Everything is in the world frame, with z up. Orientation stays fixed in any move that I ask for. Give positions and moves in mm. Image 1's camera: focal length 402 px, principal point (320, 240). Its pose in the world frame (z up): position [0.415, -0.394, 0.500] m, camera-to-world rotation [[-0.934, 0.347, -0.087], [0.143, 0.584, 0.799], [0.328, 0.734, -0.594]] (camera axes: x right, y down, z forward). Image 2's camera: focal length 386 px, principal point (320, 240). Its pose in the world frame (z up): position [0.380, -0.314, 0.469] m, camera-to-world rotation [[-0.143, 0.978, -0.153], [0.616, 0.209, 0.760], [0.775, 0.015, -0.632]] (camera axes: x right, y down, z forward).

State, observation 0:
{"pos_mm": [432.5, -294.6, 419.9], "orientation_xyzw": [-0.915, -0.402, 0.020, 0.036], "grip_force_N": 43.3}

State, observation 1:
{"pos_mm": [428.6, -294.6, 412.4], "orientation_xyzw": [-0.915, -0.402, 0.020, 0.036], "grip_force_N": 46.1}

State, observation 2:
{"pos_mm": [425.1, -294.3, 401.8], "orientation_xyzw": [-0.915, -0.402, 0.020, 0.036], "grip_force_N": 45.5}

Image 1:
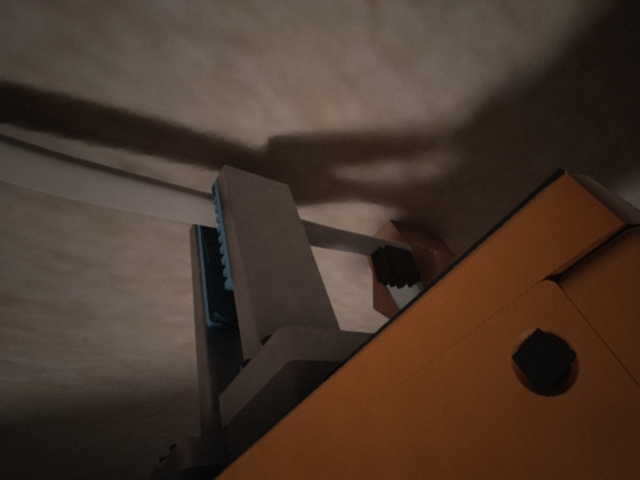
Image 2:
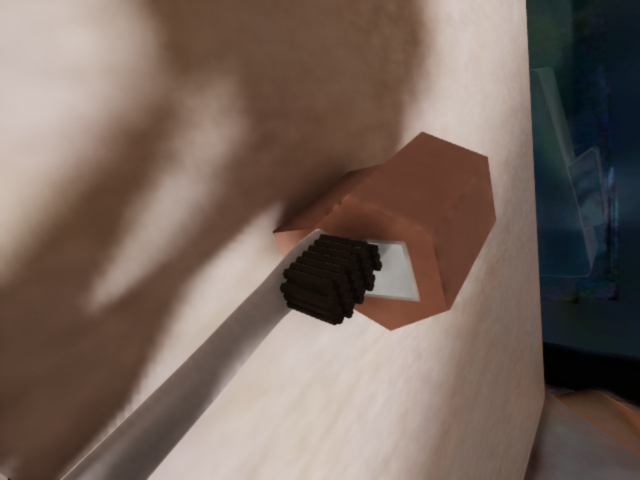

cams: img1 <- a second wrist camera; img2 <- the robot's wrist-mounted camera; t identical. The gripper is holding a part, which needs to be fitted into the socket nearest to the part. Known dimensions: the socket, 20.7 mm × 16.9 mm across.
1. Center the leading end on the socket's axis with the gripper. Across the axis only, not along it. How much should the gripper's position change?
[7.2, 6.7, -0.2]
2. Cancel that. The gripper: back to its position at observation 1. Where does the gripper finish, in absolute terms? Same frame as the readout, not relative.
[428.6, -294.6, 412.4]
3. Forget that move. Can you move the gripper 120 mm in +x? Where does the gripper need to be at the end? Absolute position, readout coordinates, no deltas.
[545.1, -294.3, 401.8]
